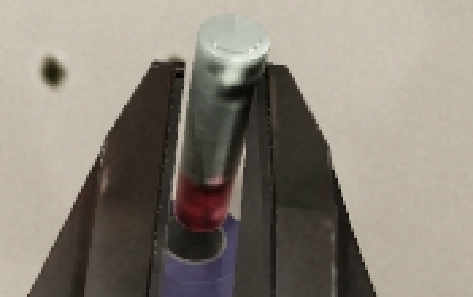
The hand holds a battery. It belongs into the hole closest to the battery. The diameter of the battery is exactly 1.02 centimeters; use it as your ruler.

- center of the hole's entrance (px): [192, 237]
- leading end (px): [199, 214]
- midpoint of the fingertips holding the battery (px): [227, 67]
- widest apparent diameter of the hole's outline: 62 px
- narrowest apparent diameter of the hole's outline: 45 px
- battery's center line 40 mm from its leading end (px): [230, 58]
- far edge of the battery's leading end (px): [203, 194]
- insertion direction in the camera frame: [-0.14, 0.73, 0.66]
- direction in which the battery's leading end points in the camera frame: [-0.11, 0.60, 0.79]
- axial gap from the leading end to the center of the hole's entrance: 4.7 mm
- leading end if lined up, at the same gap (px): [196, 220]
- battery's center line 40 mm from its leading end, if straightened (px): [237, 29]
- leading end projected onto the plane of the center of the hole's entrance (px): [196, 231]

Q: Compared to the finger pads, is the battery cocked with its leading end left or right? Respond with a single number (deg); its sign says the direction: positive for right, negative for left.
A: -2

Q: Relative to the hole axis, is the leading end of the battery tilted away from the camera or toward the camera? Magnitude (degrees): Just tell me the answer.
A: away, 11 degrees

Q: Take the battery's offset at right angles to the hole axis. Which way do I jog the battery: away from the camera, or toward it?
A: toward

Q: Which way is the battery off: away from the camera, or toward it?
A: away
